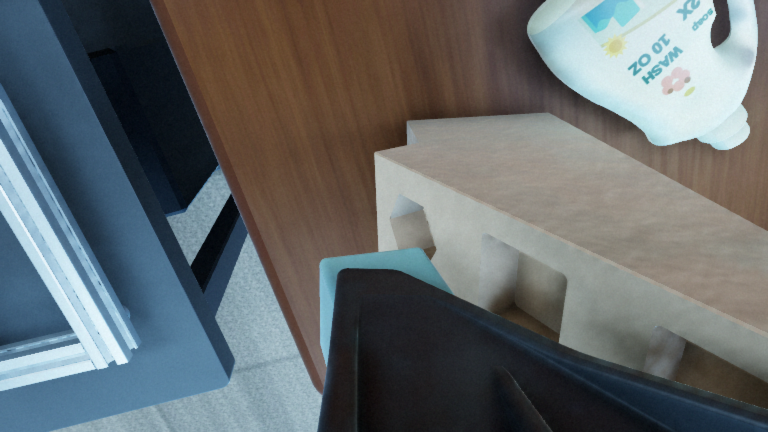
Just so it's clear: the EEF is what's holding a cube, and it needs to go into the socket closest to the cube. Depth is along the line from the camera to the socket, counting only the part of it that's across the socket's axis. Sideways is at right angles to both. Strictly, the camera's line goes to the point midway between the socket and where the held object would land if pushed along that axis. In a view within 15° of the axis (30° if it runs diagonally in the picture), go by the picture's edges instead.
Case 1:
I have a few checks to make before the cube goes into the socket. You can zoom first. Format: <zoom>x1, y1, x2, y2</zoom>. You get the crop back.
<zoom>260, 22, 670, 432</zoom>
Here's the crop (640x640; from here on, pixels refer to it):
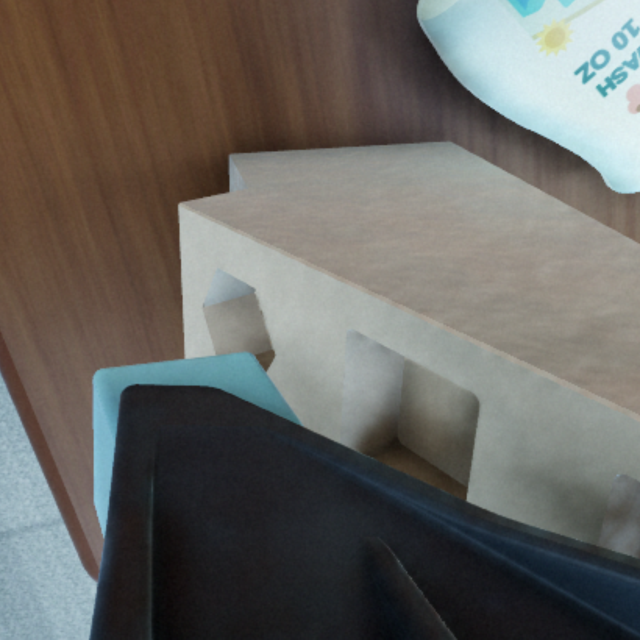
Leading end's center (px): (275, 464)
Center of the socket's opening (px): (400, 436)
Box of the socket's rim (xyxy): [338, 325, 481, 557]
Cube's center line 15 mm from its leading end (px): (169, 481)
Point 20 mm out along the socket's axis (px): (297, 481)
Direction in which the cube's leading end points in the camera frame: [0.95, -0.09, 0.29]
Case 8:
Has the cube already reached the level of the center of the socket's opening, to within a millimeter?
No
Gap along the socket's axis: 24 mm
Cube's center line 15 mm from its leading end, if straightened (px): (180, 504)
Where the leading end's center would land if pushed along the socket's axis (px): (403, 411)
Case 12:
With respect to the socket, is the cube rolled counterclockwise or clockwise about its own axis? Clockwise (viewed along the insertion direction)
Clockwise
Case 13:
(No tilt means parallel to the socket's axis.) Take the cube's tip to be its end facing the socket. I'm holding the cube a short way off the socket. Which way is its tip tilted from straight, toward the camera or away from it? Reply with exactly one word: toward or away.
toward
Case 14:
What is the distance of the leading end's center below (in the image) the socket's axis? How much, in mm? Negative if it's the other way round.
-3
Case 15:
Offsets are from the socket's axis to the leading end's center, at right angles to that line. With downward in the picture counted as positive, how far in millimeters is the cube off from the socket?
-3 mm
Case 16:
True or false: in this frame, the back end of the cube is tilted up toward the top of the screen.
True
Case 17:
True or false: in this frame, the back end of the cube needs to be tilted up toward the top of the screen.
False
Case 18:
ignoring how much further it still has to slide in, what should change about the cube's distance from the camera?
make it farther
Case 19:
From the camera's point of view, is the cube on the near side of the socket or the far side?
The near side.
